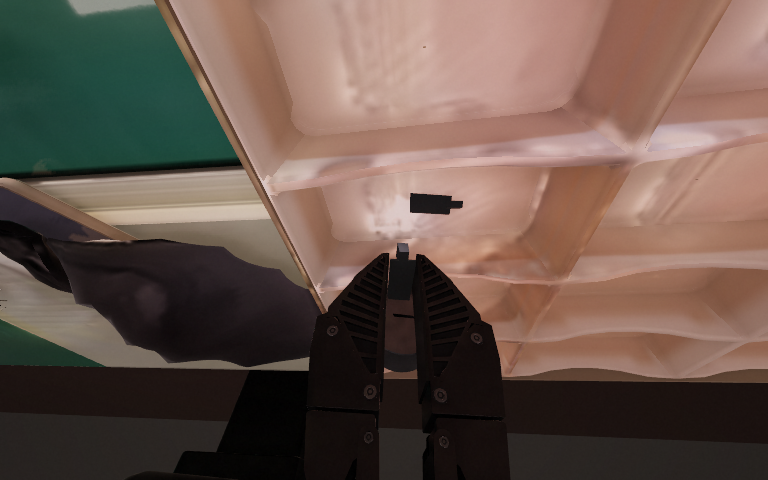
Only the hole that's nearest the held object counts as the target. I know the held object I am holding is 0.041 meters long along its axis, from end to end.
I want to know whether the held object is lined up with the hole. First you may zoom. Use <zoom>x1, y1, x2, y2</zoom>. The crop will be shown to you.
<zoom>340, 230, 460, 350</zoom>
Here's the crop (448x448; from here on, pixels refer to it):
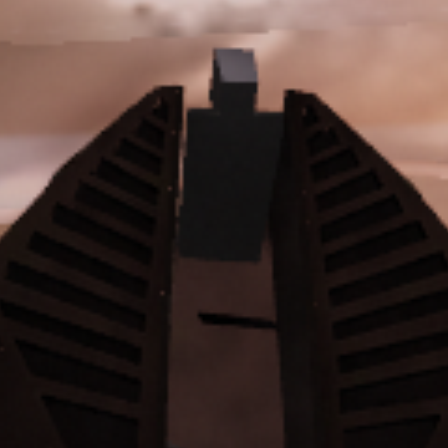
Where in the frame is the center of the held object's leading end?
(217, 262)
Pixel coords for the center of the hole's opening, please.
(237, 321)
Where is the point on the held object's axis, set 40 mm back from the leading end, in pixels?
(239, 61)
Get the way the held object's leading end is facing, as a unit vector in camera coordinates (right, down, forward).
[-0.05, 0.84, 0.53]
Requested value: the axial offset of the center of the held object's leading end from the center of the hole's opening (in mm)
24.4 mm
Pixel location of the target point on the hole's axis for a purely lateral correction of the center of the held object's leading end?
(250, 246)
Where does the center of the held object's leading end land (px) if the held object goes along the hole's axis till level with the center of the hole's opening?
(207, 336)
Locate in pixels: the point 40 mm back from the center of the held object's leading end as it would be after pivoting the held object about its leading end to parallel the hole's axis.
(240, 98)
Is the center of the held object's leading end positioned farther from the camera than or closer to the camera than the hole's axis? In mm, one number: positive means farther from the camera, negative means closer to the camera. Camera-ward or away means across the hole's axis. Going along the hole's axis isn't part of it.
-4.1
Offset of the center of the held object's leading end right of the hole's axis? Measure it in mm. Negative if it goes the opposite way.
-5.0
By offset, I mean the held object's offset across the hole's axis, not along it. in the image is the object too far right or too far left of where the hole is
too far left
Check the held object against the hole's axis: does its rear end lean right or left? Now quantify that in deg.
left, 1°
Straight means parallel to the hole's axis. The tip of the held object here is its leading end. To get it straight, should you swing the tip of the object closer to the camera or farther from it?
farther
